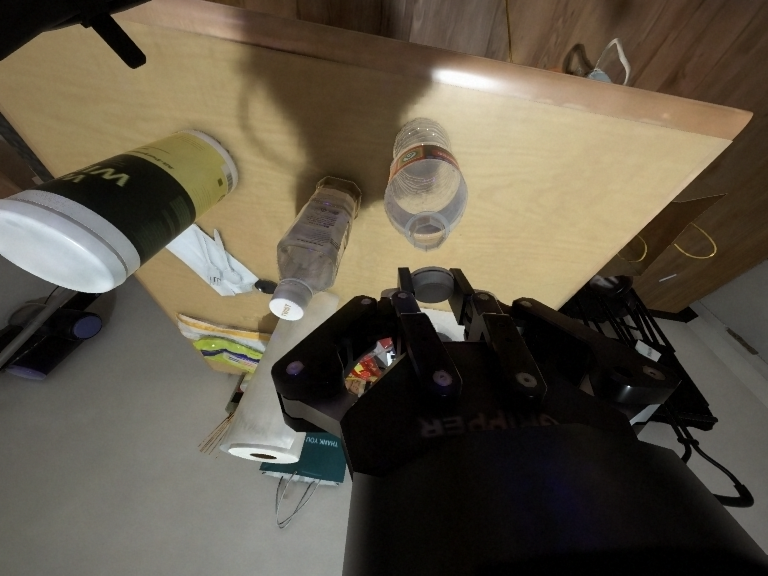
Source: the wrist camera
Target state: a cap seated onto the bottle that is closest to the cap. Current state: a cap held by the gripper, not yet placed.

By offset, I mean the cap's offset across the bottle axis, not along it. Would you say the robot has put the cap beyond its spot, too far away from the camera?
Yes

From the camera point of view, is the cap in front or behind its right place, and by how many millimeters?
Behind, 15.7 mm

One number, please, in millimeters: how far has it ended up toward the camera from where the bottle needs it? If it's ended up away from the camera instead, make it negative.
-15.7 mm

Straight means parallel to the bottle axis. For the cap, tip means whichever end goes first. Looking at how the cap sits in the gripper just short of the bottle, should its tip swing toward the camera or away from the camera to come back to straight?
Its tip should swing 9° away from the camera.

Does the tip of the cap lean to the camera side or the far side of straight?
It leans to the camera side, by 9°.

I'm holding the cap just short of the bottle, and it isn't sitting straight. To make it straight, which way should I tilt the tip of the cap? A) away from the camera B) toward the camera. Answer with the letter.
A
